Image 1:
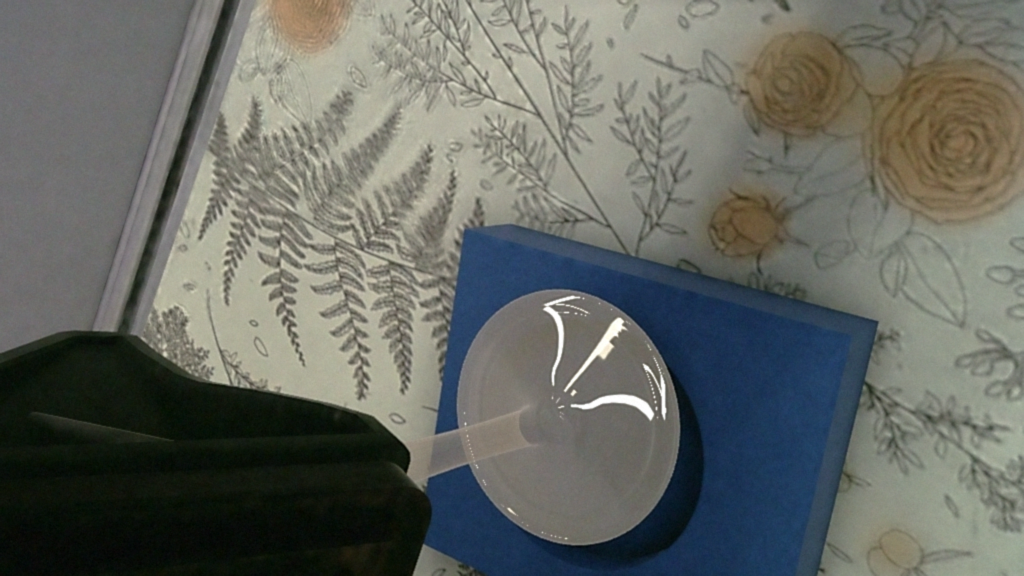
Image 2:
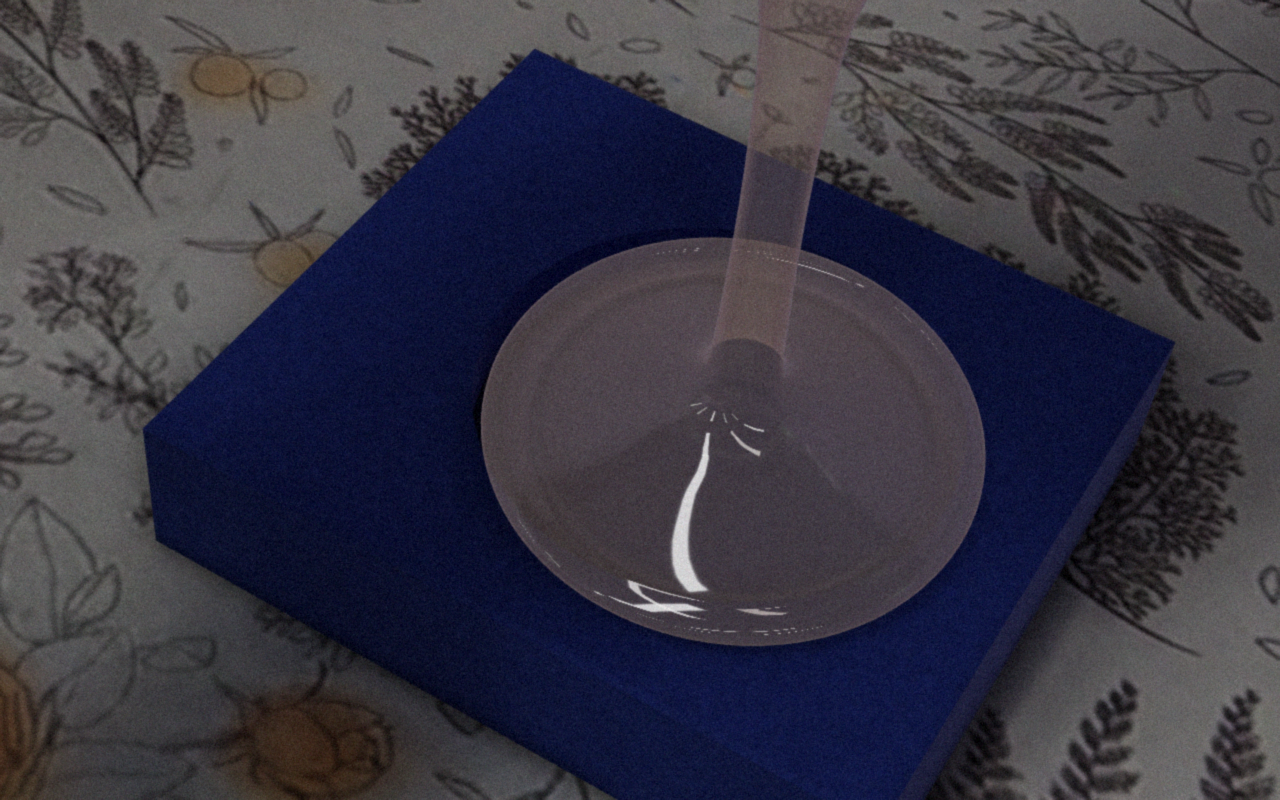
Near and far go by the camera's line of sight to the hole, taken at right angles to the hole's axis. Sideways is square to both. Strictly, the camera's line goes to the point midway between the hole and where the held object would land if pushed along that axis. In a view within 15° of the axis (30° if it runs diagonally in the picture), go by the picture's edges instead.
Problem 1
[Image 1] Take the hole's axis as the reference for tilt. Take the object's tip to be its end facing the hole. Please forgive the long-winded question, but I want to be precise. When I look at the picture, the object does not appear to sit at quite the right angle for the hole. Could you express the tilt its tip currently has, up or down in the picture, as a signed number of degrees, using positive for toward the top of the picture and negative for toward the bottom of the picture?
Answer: -3°
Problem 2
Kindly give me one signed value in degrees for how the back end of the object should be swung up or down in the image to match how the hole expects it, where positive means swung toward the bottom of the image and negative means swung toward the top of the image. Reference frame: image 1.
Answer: +3°
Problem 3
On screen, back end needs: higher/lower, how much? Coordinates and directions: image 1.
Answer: Lower, 3°
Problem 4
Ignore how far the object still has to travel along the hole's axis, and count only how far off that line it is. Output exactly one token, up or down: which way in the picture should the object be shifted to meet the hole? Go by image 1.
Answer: down
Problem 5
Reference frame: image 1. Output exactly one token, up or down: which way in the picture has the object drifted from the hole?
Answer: up
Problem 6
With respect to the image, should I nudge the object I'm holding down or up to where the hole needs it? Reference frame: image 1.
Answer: down
